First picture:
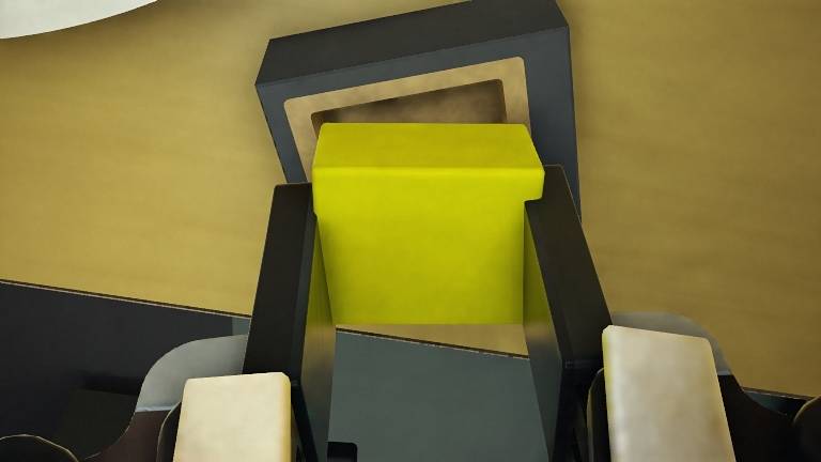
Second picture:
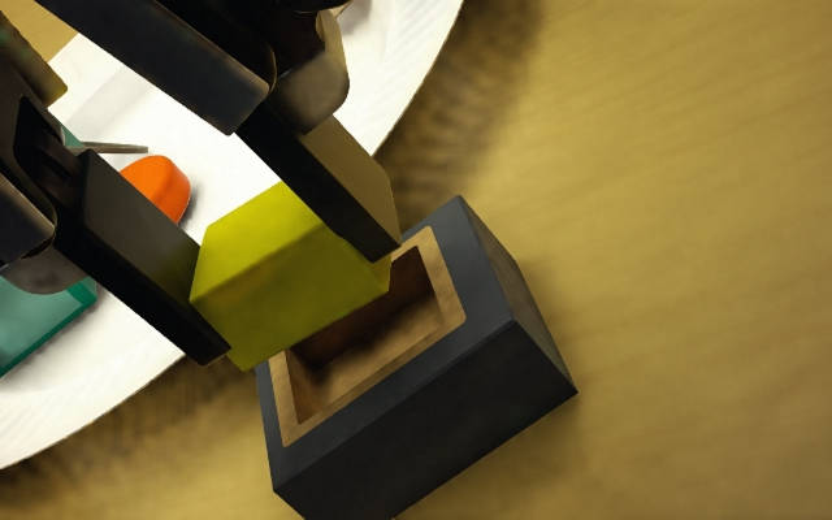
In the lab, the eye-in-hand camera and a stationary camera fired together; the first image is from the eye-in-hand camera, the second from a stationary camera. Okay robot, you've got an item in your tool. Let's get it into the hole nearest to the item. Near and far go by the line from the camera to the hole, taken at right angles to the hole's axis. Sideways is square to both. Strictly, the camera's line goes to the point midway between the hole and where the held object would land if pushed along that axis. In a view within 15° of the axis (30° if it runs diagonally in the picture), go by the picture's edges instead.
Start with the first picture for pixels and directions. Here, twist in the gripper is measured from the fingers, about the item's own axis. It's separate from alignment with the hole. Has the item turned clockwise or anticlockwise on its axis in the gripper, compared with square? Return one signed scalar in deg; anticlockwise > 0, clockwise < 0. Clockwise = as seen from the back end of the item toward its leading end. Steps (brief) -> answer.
Across its leading end, its midline runs from (324, 197) to (518, 197)
Square in the fingers, that would run from (325, 204) to (519, 190)
So it's rolled about 5° clockwise
Final answer: -5
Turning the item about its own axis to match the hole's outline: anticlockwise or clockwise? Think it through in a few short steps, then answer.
Across its leading end, its midline runs from (324, 197) to (518, 197)
Matched to the hole, that would run from (327, 214) to (518, 180)
So it's rolled about 12° clockwise
Final answer: Anticlockwise
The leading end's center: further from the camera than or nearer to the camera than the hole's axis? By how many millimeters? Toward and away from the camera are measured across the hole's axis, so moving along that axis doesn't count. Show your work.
The first picture: leading end at (422, 197), hole at (419, 164)
The second picture: leading end at (322, 291), hole at (359, 332)
Let g be the gap along the axis, d the offset away from the first picture's camera, and s the offset to the right in the first picture
s ≈ 0.1 mm
In the first picture it looks 5.3 mm out along the axis: 0.51 g + 0.86 d = 5.3
In the second picture it looks 9.8 mm out along the axis: 0.85 g - 0.49 d - 0.2 s = 9.8
Solving: g = 11.3 mm, d = -0.5 mm
Final answer: Nearer, 0.5 mm
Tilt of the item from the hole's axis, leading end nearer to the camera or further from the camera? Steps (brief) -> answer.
If it were straight, the item would be seen about 33° from end-on
It's seen about 27° from end-on
Its back end leans 33 - 27 = 6° nearer to the camera, so its leading end points further from the camera
Final answer: Further
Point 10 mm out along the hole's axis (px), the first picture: (421, 196)
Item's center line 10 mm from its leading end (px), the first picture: (424, 227)
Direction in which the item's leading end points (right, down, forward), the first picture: [-0.02, -0.50, 0.87]
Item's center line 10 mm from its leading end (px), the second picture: (287, 252)
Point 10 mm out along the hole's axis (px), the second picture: (326, 297)
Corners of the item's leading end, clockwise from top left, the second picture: (263, 290), (398, 211), (390, 292), (243, 375)
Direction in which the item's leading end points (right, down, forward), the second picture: [0.58, 0.70, 0.43]
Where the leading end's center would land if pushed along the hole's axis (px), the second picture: (359, 330)
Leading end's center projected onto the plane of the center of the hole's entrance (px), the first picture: (419, 162)
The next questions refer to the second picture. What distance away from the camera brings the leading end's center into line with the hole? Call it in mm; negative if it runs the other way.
-0.4
